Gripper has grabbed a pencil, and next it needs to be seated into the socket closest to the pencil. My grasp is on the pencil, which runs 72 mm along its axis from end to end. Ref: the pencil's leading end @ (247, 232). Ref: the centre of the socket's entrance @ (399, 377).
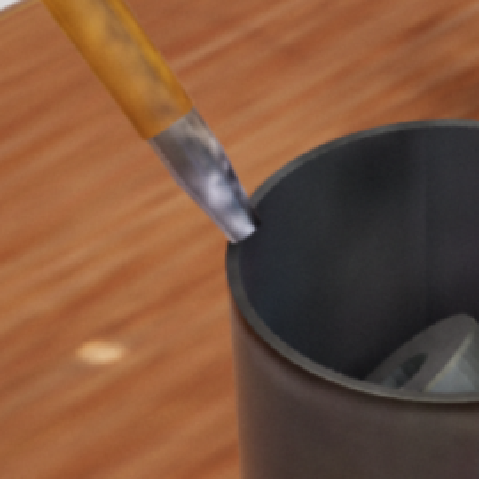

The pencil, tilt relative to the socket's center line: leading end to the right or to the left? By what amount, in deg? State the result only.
7 degrees left

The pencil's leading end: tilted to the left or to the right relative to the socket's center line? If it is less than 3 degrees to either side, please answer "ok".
left

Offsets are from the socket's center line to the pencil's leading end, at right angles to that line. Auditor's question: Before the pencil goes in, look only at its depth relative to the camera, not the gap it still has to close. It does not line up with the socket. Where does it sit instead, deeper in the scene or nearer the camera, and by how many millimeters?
Nearer the camera, 6.1 mm

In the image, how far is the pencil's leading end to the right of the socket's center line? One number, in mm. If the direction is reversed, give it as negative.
-1.8

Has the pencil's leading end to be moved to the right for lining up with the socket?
yes

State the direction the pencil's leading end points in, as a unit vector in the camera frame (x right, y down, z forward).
[0.57, 0.80, 0.21]

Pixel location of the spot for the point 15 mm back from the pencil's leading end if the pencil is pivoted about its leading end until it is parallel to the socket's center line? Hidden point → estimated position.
(142, 115)

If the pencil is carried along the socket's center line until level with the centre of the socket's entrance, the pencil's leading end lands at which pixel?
(397, 401)
